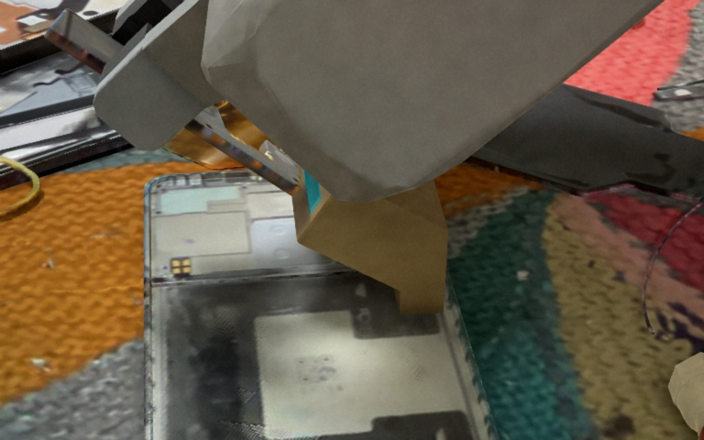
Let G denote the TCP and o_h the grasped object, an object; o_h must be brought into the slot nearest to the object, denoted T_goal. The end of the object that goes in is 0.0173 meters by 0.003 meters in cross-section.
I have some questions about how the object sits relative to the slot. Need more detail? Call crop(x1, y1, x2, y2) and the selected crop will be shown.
crop(170, 80, 360, 270)
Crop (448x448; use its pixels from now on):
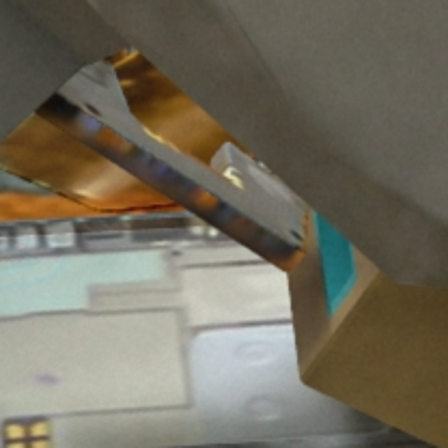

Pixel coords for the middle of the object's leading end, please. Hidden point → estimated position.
[306, 240]

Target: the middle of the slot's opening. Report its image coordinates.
[333, 238]

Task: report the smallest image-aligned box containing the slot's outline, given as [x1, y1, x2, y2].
[315, 173, 353, 306]

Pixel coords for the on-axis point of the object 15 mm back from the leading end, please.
[182, 159]

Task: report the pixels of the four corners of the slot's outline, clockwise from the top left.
[337, 173], [353, 273], [329, 306], [315, 204]

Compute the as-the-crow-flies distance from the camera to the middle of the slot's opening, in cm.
31.3 cm

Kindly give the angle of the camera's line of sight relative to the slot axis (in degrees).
70

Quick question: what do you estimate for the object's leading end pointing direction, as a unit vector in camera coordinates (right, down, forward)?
[0.79, 0.52, 0.33]

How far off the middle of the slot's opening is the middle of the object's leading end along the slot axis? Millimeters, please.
3.4 mm

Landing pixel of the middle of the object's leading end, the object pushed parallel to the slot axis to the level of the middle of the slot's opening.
[335, 255]

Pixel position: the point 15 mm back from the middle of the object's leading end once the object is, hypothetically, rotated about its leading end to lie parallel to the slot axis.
[175, 176]

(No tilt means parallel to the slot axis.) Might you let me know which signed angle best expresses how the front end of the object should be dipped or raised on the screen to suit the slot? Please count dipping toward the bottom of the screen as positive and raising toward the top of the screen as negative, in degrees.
-7°

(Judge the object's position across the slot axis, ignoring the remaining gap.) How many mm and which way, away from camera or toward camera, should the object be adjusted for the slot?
2.6 mm away from the camera.

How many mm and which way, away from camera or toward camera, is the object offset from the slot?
2.6 mm toward the camera.

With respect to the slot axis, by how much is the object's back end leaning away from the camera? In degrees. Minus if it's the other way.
3

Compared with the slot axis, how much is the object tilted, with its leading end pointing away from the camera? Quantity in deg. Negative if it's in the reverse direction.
-3

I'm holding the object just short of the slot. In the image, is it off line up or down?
down

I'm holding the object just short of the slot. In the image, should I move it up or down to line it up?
up

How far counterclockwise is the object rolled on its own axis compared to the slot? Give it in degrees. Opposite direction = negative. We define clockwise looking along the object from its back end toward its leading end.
7

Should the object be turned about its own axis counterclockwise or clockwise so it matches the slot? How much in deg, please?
7° clockwise
